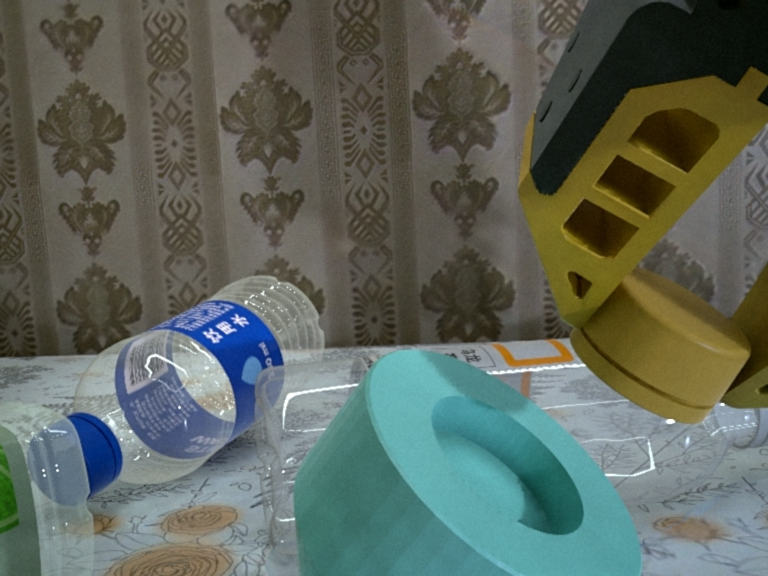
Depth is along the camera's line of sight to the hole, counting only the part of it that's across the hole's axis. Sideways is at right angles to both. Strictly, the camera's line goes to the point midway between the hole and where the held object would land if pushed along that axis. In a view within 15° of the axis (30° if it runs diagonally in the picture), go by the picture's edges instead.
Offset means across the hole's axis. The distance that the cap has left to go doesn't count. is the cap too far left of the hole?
no

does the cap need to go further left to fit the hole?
yes

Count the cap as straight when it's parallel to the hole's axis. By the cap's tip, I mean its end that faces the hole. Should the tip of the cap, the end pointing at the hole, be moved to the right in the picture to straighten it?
No

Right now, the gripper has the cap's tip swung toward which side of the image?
Right

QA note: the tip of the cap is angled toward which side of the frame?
Right

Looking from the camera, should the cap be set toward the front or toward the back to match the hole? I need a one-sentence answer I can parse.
It should be set toward the front.
